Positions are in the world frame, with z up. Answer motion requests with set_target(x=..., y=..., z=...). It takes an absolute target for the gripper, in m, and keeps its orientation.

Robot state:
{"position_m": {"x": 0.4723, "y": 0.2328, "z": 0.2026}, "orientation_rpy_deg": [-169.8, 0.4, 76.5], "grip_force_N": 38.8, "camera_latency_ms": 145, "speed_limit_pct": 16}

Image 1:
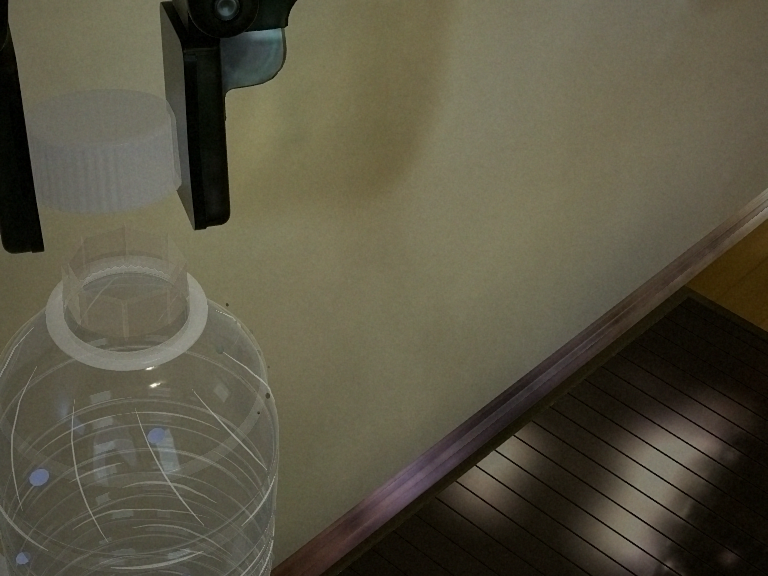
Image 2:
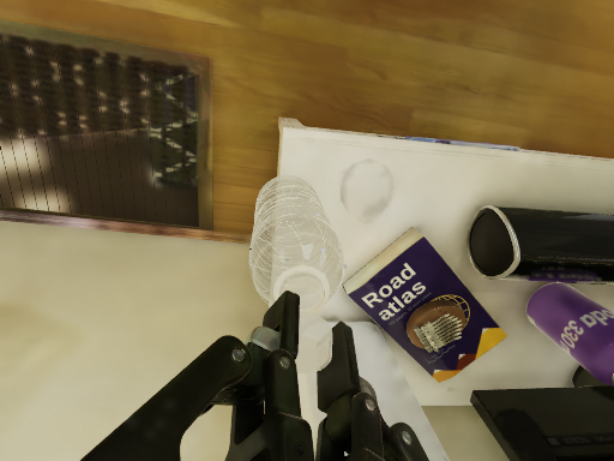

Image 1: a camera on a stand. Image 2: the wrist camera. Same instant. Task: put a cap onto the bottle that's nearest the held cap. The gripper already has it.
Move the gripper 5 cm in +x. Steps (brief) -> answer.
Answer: Now at {"x": 0.4723, "y": 0.2328, "z": 0.2026}
Move by {"x": 0.0500, "y": 0.0000, "z": 0.0000}
x: 0.4723 + 0.0500 = 0.5223
y: 0.2328 + 0.0000 = 0.2328
z: 0.2026 + 0.0000 = 0.2026
=> set_target(x=0.5223, y=0.2328, z=0.2026)
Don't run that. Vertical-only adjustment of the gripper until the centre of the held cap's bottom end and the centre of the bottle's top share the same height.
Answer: set_target(x=0.4723, y=0.2328, z=0.1866)
